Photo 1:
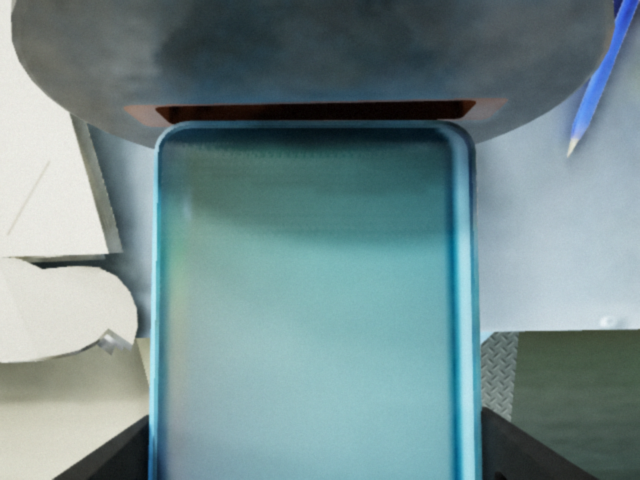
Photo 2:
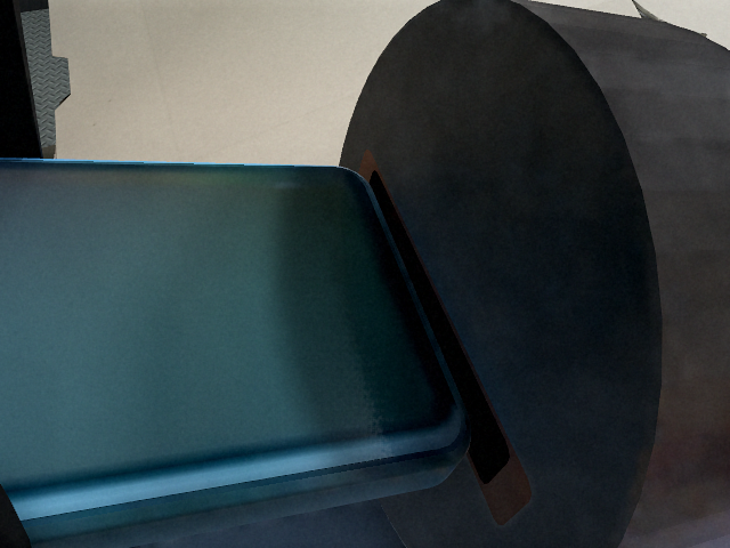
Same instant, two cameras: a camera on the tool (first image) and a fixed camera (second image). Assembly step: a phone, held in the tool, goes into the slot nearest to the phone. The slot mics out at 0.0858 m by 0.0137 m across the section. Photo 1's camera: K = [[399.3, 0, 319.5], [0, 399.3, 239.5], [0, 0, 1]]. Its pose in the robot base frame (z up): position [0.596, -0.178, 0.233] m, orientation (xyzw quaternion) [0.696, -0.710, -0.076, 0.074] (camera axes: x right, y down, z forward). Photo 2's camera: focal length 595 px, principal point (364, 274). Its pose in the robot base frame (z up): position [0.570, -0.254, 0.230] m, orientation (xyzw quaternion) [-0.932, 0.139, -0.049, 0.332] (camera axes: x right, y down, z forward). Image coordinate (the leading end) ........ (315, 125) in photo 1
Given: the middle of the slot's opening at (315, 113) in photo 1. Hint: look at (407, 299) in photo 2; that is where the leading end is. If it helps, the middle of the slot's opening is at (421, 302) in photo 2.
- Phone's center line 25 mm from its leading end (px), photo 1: (315, 216)
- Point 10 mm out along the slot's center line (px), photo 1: (316, 148)
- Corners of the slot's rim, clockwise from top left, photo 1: (151, 106), (479, 99), (461, 119), (171, 124)
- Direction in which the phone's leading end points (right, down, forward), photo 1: [0.00, -1.00, 0.05]
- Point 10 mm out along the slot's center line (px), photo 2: (382, 305)
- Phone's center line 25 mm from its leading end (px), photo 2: (304, 305)
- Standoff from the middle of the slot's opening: 4.1 mm
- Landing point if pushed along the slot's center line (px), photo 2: (423, 297)
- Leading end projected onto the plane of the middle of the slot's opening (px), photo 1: (315, 110)

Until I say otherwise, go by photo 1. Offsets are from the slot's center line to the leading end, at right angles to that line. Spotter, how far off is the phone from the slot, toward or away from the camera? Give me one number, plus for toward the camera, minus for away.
+1.7 mm

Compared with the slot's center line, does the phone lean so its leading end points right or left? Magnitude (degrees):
0.9 deg right

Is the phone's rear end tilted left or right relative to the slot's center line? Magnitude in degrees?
0.9 deg left

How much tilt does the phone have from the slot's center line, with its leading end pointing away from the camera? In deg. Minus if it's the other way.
-0.7

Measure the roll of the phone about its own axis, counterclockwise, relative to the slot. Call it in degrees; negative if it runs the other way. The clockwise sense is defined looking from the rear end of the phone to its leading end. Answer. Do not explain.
-0.4

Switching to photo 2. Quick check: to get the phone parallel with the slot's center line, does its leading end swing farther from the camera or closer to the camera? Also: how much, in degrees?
1.1 deg farther
